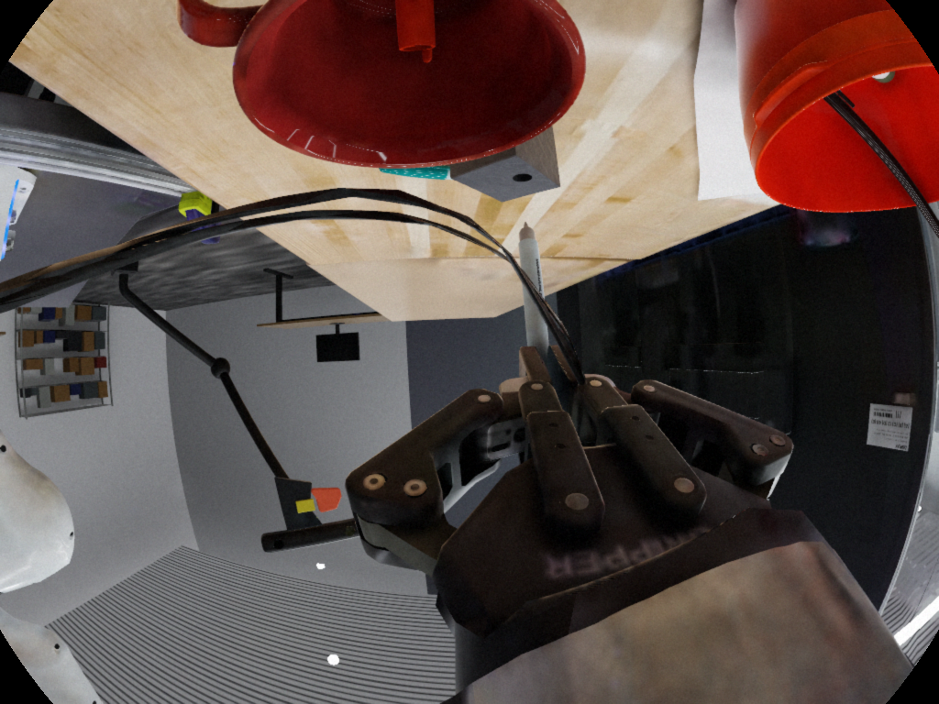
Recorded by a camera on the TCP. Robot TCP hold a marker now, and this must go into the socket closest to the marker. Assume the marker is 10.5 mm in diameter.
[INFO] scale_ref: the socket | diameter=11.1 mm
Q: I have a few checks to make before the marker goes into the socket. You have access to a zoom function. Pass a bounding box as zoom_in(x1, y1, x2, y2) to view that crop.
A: zoom_in(470, 140, 620, 290)
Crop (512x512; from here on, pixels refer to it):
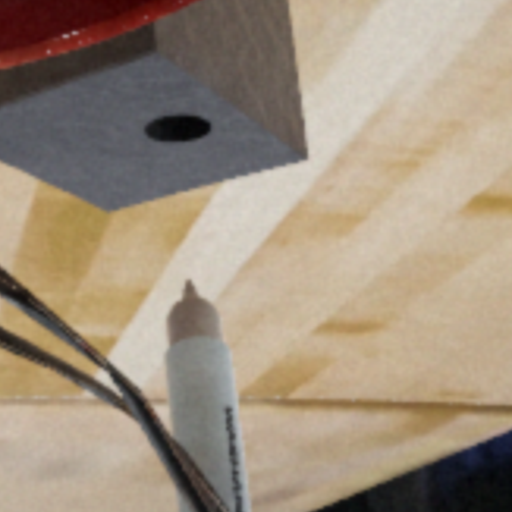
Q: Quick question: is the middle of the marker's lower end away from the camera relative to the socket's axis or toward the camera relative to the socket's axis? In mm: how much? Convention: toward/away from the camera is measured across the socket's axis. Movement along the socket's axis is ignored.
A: away, 0.2 mm
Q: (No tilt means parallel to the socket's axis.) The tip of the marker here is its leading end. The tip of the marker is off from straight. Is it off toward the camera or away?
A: away
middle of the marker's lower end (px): (188, 281)
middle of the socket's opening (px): (177, 128)
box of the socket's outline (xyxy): [144, 114, 211, 142]
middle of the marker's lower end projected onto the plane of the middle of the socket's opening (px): (175, 129)
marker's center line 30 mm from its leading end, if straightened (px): (201, 463)
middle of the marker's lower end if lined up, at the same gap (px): (190, 280)
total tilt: 19°
